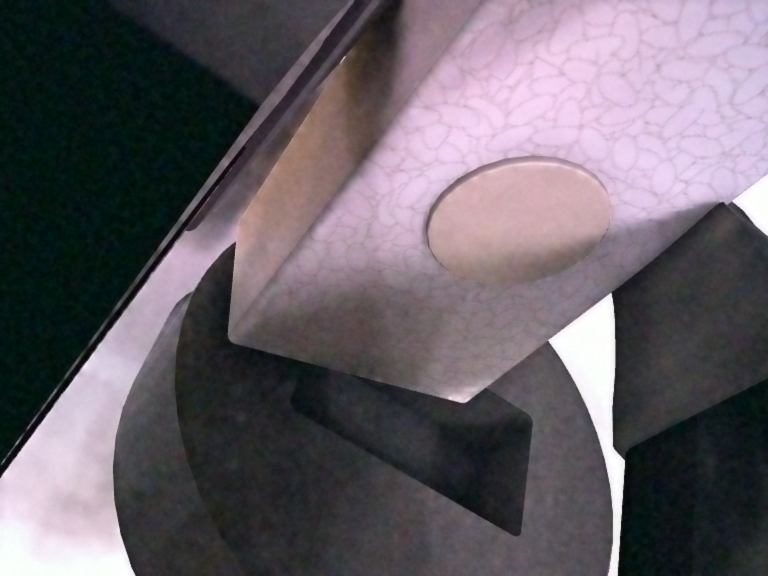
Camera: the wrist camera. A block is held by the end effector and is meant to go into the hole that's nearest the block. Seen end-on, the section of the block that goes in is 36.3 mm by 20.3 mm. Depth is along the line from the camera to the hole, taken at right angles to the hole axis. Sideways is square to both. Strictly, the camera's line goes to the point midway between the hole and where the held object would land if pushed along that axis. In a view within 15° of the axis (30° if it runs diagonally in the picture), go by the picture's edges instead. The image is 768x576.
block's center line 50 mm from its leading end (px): (599, 53)

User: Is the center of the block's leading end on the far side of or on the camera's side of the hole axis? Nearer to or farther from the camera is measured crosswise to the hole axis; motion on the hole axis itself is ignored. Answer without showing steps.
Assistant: camera's side

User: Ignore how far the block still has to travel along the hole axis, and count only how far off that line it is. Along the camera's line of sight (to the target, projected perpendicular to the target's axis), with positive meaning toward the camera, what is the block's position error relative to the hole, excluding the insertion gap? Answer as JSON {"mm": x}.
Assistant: {"mm": 1.7}
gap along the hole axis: 4.0 mm
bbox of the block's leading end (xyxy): [224, 221, 465, 407]
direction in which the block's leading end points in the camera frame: [-0.51, 0.54, 0.67]
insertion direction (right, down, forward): [-0.52, 0.55, 0.65]

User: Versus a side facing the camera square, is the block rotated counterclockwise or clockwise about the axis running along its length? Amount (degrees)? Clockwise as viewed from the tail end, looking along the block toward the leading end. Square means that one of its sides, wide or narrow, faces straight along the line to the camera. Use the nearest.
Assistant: counterclockwise, 35°

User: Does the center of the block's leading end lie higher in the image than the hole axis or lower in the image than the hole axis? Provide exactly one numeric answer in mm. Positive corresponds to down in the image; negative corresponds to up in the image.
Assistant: -16.9

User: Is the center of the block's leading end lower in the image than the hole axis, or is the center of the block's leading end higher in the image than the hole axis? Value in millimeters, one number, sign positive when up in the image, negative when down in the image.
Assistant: 16.9
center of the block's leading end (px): (352, 316)
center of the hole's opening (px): (423, 412)

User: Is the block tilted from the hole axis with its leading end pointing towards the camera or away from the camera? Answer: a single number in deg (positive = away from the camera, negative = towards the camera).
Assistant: 1
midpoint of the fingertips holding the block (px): (525, 99)
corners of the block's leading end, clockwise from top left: (235, 221), (451, 293), (465, 407), (224, 344)
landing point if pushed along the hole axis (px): (338, 330)

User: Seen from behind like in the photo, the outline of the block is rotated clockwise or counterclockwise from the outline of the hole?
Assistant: counterclockwise

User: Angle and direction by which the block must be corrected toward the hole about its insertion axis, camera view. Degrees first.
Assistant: 19° clockwise

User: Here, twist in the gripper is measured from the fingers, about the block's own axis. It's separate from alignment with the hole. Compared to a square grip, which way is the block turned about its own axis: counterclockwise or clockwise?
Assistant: counterclockwise
